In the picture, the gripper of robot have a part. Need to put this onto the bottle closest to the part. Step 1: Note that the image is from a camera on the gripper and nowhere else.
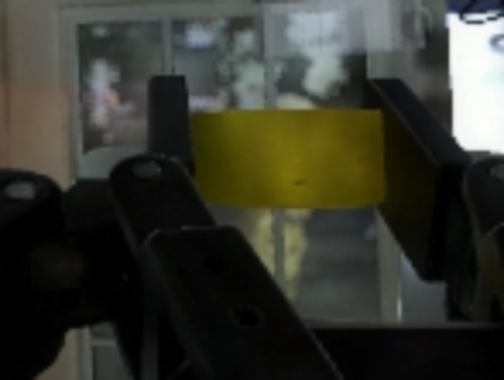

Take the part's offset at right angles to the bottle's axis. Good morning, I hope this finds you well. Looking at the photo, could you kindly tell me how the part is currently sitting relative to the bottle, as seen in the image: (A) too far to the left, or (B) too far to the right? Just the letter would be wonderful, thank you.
A
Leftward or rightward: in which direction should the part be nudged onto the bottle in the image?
Rightward
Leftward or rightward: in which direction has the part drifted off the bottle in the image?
Leftward
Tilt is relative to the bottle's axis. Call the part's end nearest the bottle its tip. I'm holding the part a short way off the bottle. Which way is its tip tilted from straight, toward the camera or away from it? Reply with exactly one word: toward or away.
away
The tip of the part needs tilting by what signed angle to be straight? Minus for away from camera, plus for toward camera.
+8°
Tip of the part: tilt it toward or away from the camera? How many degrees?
Toward, 8°
